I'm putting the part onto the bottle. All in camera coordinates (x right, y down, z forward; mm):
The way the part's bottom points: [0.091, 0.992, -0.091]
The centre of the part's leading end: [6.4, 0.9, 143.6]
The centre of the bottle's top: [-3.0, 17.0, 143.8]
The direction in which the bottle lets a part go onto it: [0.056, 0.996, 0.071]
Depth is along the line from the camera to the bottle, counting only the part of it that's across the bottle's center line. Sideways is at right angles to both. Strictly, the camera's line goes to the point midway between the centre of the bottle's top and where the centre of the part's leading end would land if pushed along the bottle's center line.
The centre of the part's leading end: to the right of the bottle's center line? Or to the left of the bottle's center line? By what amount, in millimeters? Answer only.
Right, 10 mm
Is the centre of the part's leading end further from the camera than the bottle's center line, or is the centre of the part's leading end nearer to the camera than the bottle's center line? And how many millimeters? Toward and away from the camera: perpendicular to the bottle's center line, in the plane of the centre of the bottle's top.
Further, 1 mm
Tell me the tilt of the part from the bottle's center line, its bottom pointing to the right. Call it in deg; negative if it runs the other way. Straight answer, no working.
2
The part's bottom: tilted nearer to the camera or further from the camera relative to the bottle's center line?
Nearer
